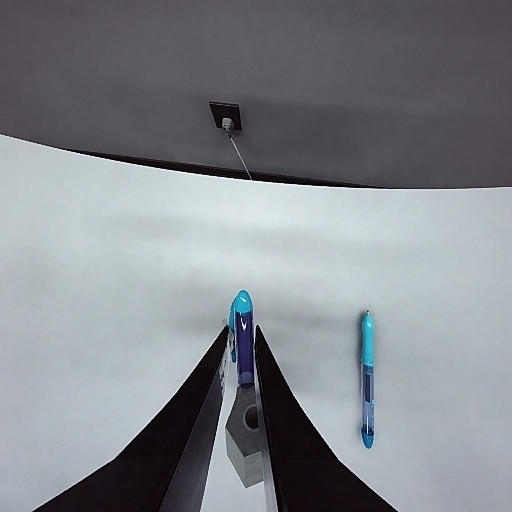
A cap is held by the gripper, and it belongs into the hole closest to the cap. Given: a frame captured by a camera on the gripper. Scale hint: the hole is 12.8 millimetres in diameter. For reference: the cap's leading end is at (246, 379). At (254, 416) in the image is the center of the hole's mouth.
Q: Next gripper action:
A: Swing the cap's rear end 4° to the far side, pivoting on its leading end. Shift the cap 5 mm right and 2 mm to the near side. Then push it straight in.
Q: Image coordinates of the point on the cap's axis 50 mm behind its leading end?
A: (244, 316)
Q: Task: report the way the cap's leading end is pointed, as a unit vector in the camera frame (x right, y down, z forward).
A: [0.01, 0.96, 0.28]
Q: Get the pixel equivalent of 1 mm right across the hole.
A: 1.4
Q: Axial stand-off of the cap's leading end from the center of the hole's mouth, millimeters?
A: 31 mm
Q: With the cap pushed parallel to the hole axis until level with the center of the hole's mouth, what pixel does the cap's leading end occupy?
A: (247, 414)
